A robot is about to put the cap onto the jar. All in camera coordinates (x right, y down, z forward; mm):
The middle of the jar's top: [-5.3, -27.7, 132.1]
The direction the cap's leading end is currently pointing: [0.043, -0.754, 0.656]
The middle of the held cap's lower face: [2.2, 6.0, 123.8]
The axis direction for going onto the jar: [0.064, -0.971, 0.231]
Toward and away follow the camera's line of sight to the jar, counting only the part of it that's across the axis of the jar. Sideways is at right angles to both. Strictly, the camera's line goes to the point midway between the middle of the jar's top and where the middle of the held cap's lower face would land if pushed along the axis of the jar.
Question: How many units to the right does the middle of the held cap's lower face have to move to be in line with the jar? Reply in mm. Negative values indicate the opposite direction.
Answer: -10
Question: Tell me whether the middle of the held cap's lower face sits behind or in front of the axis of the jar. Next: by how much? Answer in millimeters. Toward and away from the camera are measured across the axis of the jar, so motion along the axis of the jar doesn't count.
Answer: in front, 1 mm
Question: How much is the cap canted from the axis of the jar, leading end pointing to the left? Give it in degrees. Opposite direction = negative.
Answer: 0
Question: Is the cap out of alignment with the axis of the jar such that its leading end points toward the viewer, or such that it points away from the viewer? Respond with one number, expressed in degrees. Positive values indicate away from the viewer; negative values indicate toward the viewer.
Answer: +28
